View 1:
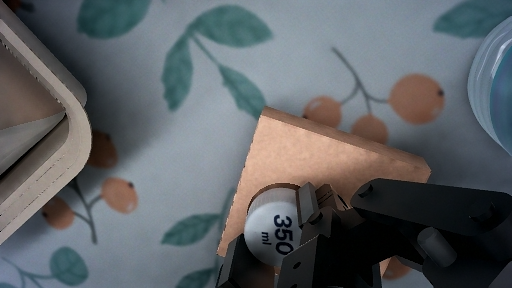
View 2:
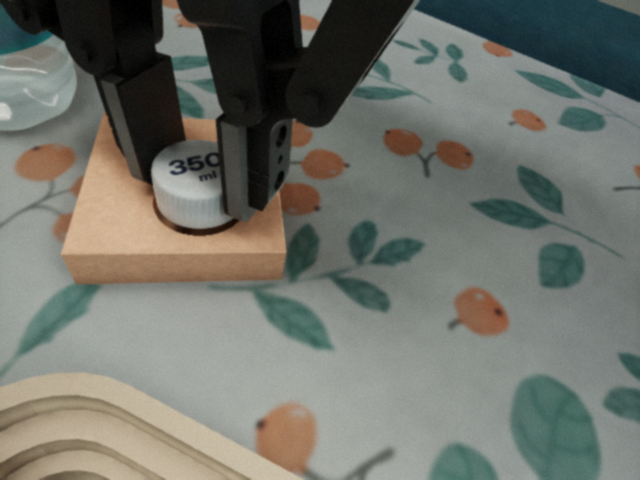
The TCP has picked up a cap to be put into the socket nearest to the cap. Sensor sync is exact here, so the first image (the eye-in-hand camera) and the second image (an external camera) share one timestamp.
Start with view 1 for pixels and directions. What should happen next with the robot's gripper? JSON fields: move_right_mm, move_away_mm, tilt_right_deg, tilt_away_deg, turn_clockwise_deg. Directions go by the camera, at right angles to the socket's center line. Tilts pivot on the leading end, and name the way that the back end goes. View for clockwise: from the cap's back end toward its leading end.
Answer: {"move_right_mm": 0.5, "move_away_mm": -0.1, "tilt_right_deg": -1, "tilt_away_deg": 0, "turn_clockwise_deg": 0}
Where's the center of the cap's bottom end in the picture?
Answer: (282, 219)
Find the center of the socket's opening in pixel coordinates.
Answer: (283, 217)
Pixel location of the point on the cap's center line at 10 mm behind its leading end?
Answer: (280, 230)
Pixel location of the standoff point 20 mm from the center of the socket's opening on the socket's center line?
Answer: (280, 240)
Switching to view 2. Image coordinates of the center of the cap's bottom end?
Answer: (201, 197)
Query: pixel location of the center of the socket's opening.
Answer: (201, 200)
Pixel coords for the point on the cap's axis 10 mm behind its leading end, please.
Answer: (199, 176)
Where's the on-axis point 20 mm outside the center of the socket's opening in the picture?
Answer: (198, 157)
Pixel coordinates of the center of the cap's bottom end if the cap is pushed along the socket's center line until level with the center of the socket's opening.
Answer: (201, 201)
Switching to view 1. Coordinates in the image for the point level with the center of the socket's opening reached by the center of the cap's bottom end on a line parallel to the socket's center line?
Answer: (282, 217)
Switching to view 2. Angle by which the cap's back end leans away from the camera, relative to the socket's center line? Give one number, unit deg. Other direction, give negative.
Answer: 1.4
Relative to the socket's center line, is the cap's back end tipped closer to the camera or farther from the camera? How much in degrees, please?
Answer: Farther, 1.4 degrees
